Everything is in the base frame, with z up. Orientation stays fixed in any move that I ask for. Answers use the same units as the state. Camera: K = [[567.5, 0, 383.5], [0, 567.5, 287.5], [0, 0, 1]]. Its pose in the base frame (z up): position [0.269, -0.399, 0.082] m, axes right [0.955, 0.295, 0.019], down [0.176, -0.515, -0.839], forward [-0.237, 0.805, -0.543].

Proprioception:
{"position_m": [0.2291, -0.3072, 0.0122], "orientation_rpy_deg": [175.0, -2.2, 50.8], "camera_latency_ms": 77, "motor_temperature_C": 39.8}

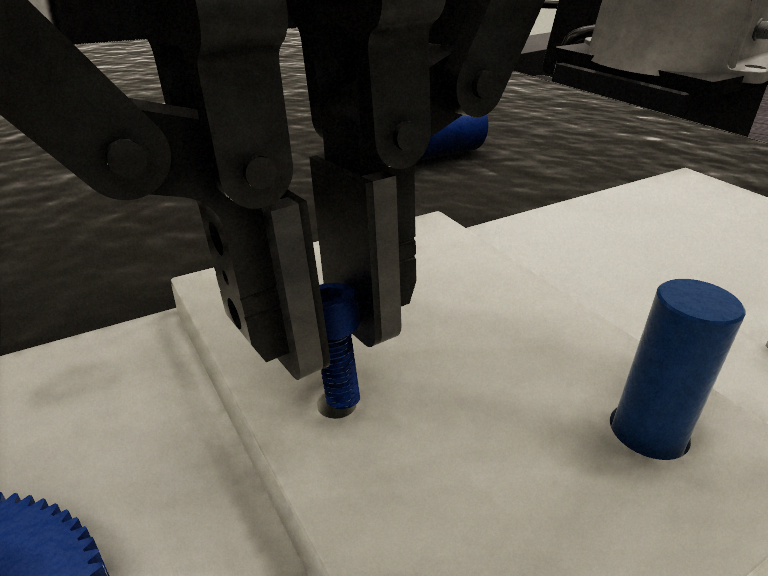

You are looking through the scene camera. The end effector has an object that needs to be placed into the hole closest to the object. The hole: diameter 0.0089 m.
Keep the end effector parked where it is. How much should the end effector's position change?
[0.0000, 0.0000, 0.0000]
